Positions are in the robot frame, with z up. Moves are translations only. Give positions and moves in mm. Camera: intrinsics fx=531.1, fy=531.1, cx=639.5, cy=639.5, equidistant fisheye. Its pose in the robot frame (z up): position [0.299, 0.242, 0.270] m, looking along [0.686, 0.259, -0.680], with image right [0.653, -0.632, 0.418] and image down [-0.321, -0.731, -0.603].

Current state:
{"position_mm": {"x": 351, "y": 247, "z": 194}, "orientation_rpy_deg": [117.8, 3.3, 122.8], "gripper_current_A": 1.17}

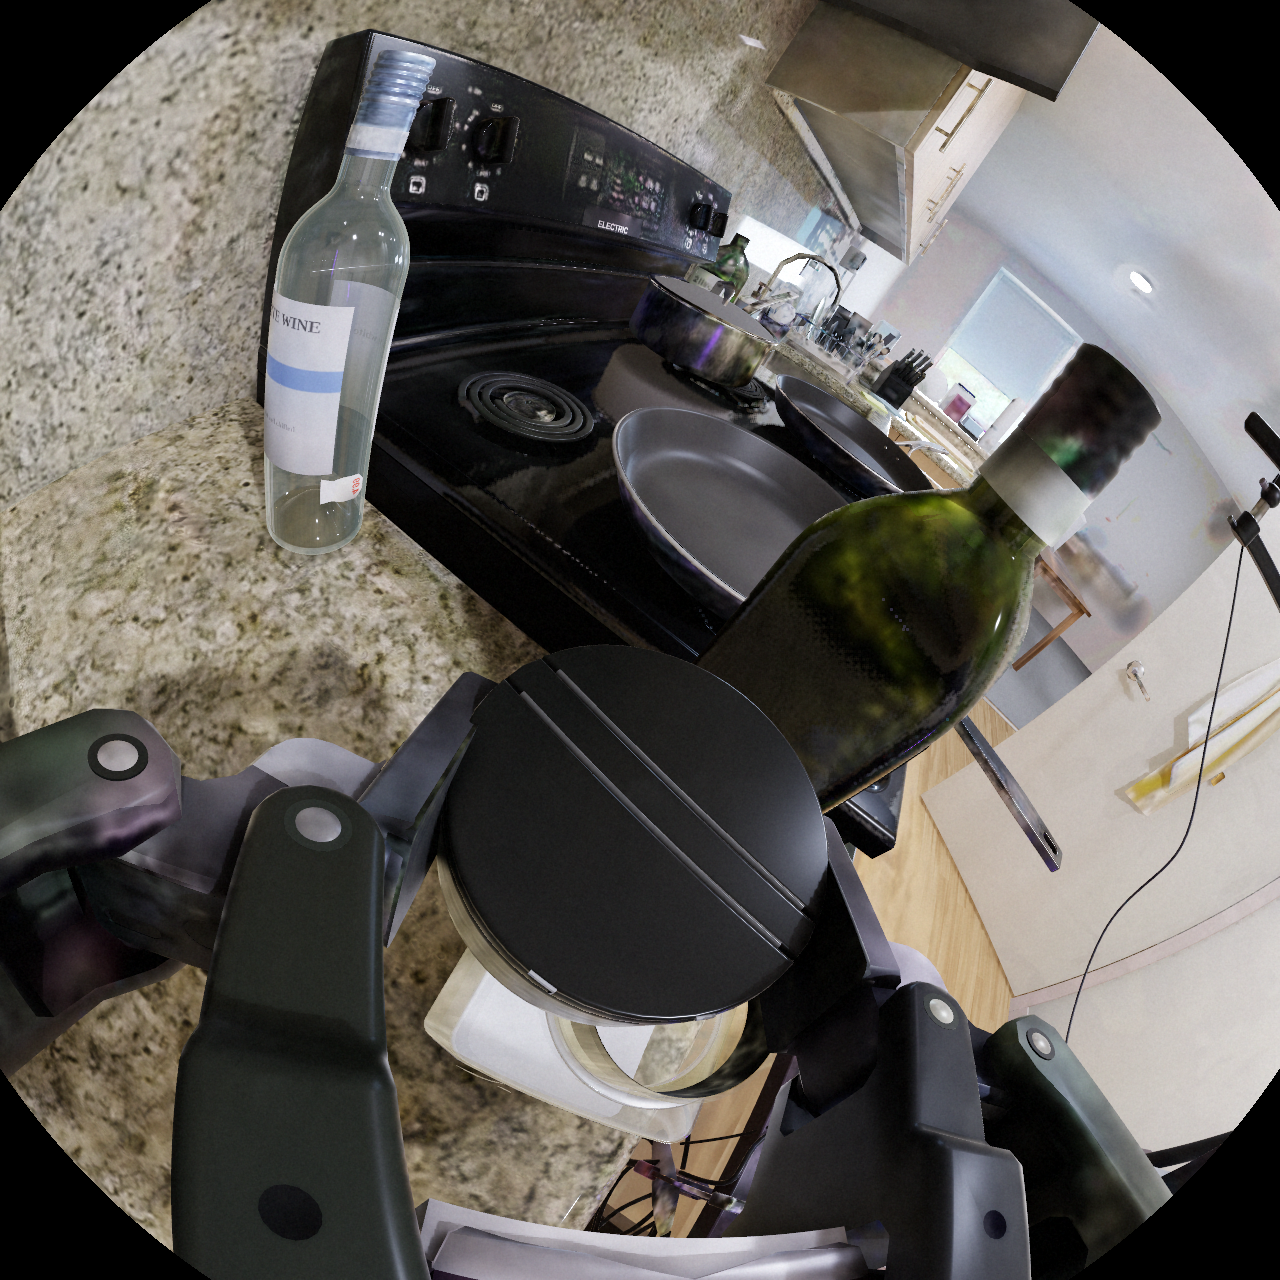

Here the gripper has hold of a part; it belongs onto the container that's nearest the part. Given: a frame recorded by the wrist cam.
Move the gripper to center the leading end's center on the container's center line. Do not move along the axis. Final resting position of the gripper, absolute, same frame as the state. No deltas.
{"x": 359, "y": 211, "z": 194}

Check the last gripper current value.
1.17 A
